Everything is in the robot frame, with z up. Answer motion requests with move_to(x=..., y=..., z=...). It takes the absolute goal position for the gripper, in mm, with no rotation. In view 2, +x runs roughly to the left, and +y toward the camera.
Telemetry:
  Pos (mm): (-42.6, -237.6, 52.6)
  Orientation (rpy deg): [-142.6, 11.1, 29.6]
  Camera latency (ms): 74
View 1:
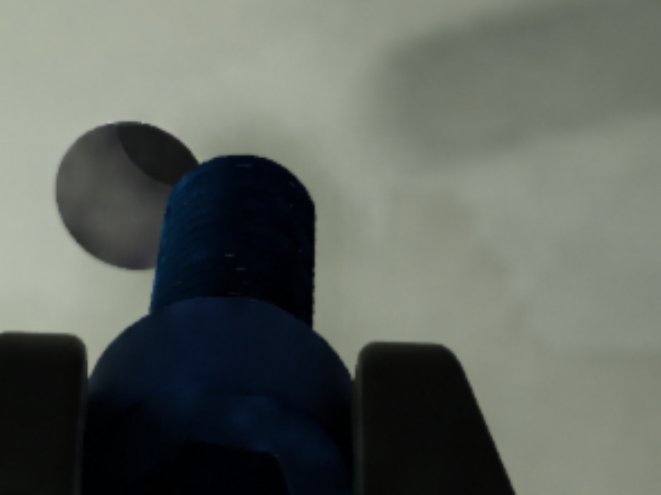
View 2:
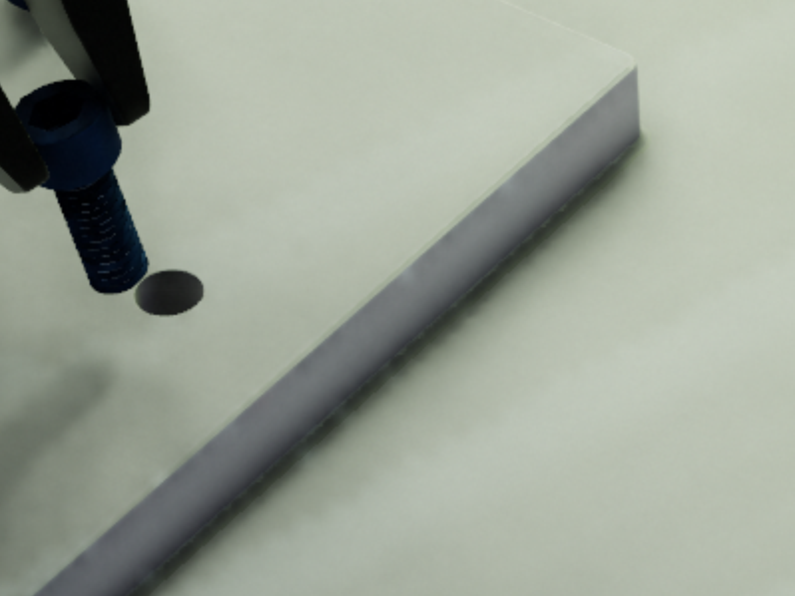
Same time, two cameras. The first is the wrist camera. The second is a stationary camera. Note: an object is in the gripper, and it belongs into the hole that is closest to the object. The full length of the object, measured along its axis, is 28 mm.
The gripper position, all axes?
(-42.6, -237.6, 52.6)
